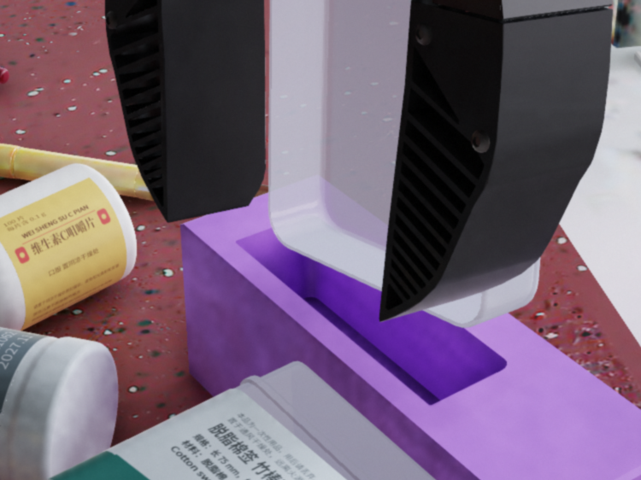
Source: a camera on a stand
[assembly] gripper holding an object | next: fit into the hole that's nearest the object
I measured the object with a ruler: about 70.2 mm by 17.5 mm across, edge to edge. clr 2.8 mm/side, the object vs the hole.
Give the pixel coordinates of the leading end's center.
(395, 276)
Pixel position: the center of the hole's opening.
(365, 299)
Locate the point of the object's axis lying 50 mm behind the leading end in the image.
(404, 55)
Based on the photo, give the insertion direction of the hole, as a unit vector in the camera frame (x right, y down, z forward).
[0.00, 0.83, 0.56]
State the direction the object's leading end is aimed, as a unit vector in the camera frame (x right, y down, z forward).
[-0.02, 0.93, 0.36]
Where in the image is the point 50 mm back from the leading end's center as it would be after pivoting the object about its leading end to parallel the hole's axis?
(402, 73)
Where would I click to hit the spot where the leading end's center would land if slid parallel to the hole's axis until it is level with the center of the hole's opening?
(393, 319)
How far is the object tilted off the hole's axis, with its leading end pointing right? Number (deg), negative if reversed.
0
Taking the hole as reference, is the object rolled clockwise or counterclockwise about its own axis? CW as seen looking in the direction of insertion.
counterclockwise
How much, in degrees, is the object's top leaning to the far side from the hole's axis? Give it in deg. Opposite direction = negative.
13
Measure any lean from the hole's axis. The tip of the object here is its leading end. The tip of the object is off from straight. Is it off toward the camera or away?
toward
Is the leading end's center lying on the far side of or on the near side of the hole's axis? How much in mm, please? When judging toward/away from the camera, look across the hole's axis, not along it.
near side, 7.2 mm
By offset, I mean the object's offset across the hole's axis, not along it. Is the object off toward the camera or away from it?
toward
